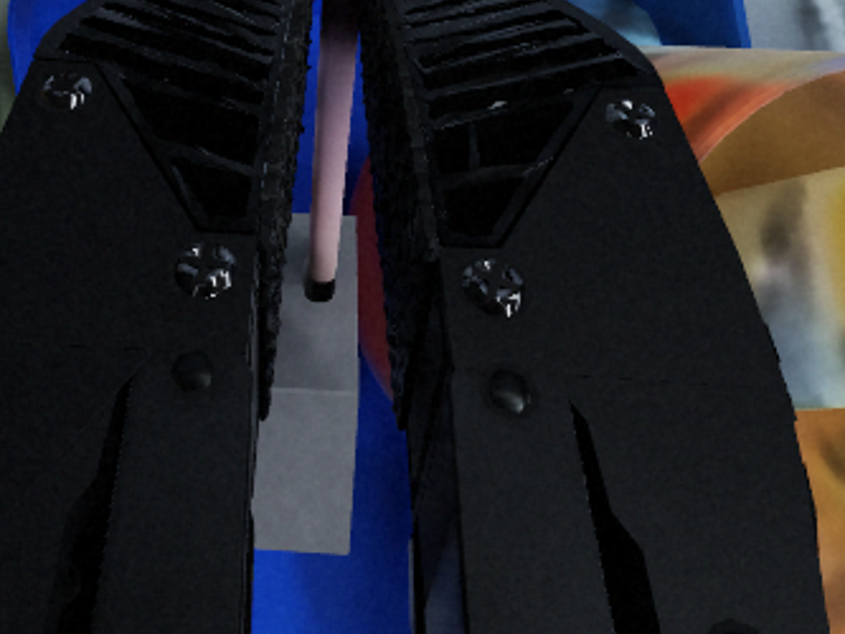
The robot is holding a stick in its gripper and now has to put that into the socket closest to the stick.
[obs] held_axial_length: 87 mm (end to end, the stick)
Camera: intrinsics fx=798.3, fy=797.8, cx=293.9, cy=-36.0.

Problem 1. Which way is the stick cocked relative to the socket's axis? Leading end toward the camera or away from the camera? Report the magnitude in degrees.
Away, 12 degrees
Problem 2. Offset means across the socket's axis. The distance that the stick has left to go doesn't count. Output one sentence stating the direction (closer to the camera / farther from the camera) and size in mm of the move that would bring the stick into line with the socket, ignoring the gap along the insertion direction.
Move it 1.6 mm closer to the camera.
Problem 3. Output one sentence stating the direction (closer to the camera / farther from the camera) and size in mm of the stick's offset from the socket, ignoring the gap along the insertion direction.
The stick is 1.6 mm farther from the camera.
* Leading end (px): [322, 259]
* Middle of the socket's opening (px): [319, 276]
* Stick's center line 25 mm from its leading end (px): [327, 185]
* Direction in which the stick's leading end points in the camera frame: [-0.02, 0.78, 0.63]
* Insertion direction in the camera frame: [0.00, 0.89, 0.46]
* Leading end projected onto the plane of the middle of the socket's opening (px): [321, 270]
